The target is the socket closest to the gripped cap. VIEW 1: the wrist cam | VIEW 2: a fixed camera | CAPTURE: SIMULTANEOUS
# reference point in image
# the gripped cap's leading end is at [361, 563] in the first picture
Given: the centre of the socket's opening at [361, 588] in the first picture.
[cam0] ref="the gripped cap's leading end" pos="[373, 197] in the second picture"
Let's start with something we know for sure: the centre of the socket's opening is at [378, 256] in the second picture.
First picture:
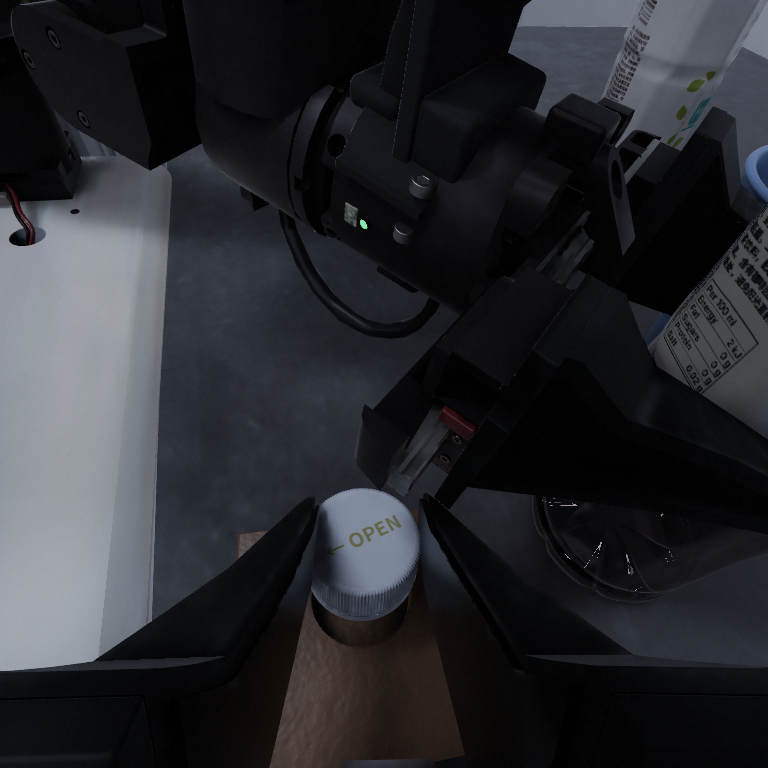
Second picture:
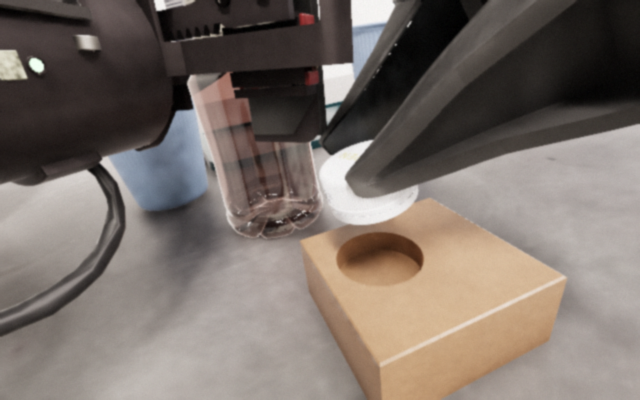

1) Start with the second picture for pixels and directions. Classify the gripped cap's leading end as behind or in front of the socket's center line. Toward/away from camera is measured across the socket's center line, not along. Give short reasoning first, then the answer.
Leading end at [373, 197], socket at [378, 256]
Gap along the axis ≈ 25.6 mm
Pushed straight in, it lands at [376, 257]
Its miss has a component of 1.3 px toward the viewer
Scale that way ≈ 1.65 px/mm
Offset = 1.3 / 1.65 = 0.8 mm
Answer: In front
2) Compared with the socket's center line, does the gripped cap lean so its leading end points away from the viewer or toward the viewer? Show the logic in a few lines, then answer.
If it were straight, the gripped cap would be seen about 62° from end-on
It's seen about 58° from end-on
Its top leans 62 - 58 = 4° toward the viewer, so its leading end points away from the viewer
Answer: Away
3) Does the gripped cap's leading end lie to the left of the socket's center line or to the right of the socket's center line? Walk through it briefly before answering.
Leading end at [373, 197], socket at [378, 256]
Gap along the axis ≈ 25.6 mm
Pushed straight in, it lands at [376, 257]
Its miss has a component of 2.1 px to the left
Scale that way ≈ 2.67 px/mm
Offset = 2.1 / 2.67 = 0.8 mm
Answer: Left
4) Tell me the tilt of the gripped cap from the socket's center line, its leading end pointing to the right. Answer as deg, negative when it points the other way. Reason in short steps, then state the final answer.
Leading end at [373, 197]
10 mm back along its center line: [366, 172]
If it were straight, that would be at [371, 170]
The difference has a component of 5.8 px to the left
At about 3.09 px/mm, that's 5.8 / 3.09 = 1.9 mm
Its top leans asin(1.9 / 10) = 11° that way, so its leading end points to the right
Answer: +11
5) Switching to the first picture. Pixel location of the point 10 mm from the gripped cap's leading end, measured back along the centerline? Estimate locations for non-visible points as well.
[362, 545]
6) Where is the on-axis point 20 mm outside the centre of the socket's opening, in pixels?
[362, 572]
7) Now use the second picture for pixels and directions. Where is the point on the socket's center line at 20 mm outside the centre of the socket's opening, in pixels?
[376, 210]
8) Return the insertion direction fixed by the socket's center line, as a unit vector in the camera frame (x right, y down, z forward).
[0.13, 0.88, 0.46]
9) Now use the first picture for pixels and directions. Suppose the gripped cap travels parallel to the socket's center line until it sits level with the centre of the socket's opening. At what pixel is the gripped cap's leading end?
[359, 585]
